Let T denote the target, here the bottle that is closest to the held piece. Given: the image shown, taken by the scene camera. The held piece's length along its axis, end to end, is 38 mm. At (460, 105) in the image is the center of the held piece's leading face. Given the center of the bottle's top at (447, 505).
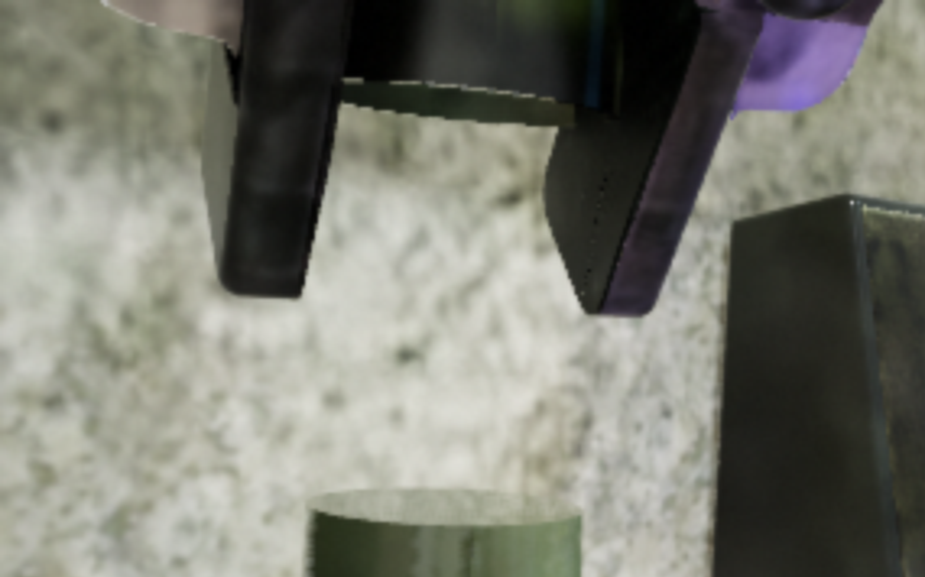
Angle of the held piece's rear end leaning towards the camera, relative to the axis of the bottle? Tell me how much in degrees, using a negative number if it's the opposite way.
1
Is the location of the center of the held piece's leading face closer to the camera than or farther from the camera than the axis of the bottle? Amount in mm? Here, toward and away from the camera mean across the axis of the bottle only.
Hard to tell from this view: somewhere between 7.0 mm closer and 4.0 mm farther. I'd look again from closer, or from another side.
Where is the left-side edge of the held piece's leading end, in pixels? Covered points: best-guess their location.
(291, 88)
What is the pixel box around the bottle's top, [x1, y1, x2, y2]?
[305, 487, 582, 526]
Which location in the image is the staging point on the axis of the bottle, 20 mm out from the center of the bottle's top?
(453, 307)
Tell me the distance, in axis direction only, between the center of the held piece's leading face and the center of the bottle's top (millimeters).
39.3
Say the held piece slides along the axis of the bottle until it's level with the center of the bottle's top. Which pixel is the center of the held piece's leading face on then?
(447, 508)
